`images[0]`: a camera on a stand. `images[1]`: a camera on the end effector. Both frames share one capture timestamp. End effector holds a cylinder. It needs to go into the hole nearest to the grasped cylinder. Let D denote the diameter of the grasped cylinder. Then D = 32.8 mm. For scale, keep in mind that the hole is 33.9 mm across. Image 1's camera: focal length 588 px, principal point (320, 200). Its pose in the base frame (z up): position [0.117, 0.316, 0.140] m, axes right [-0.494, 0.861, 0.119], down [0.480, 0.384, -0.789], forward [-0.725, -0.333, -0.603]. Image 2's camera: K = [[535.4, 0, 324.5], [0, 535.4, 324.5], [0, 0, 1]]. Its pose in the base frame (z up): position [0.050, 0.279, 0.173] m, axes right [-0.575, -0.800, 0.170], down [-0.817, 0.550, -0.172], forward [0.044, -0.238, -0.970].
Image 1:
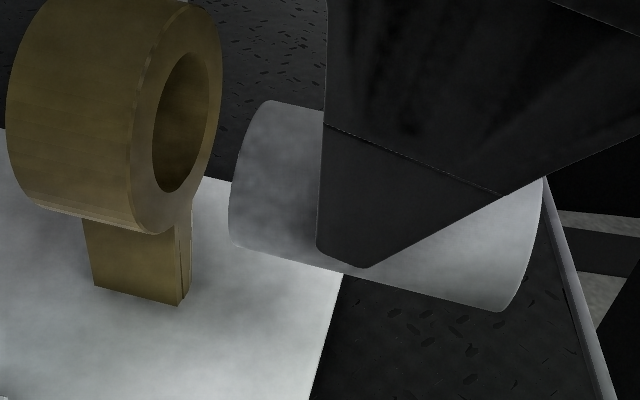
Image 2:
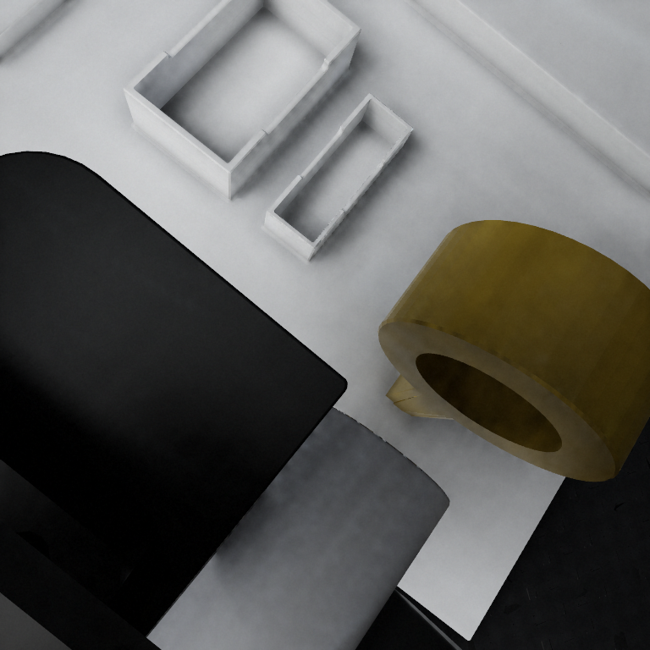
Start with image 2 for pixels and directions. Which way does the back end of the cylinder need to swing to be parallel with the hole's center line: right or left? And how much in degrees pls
right, 1 degree
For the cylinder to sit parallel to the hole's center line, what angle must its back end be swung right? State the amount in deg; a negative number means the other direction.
1
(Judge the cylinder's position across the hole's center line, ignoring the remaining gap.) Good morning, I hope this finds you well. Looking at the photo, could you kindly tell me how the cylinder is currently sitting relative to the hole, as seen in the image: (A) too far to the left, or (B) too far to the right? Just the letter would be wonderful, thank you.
A
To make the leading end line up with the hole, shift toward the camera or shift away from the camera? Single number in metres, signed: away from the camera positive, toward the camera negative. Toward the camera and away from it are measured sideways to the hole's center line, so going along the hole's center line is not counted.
0.002
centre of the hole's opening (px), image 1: (183, 123)
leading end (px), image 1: (251, 172)
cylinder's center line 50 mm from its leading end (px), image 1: (476, 226)
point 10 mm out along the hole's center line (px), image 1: (223, 132)
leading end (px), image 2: (382, 449)
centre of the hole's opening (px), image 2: (483, 403)
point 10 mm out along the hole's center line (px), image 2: (458, 442)
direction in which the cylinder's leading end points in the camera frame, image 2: [0.60, -0.76, 0.24]
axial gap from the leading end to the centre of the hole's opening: 0.021 m
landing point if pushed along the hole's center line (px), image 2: (438, 369)
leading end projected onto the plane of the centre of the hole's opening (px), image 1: (162, 152)
